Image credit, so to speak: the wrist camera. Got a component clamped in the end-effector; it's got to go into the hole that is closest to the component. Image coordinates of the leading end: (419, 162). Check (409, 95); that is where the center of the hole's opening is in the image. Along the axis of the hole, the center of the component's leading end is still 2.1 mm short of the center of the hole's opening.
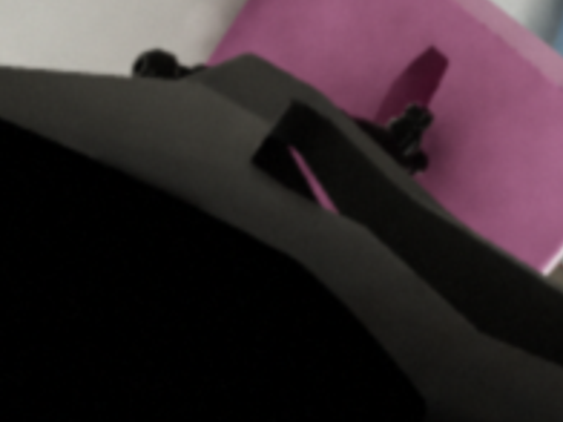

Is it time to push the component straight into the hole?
Not yet. Tilt the component's back end 18° toward the bottom of the picture and 12° nearer to the camera, pivoting on its leading end. Move the component 13.3 mm toward the top of the picture and 1.9 mm further from the camera. Then slide it straight in.
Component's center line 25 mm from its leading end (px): (326, 130)
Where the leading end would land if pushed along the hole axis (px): (424, 161)
